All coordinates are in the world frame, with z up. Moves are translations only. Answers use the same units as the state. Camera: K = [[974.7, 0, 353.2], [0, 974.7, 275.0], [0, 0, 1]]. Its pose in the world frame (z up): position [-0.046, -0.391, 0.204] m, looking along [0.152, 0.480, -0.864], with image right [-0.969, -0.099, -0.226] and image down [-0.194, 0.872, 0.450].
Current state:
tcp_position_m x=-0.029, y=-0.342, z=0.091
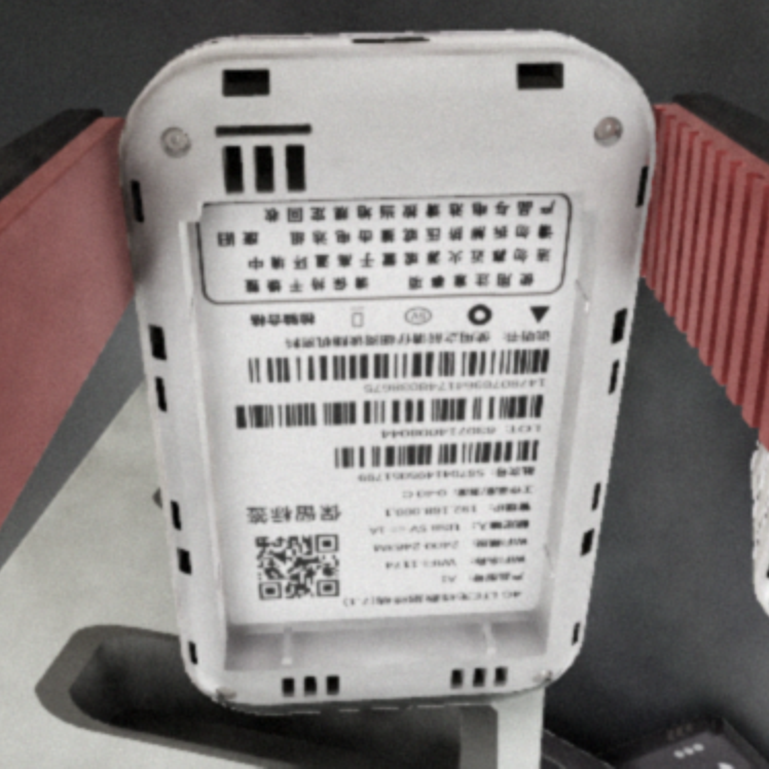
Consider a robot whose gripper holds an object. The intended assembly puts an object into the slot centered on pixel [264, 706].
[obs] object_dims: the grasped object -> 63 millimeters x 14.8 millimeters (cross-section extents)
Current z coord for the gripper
0.091
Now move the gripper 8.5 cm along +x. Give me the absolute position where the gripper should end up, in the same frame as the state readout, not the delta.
x=0.056, y=-0.342, z=0.091
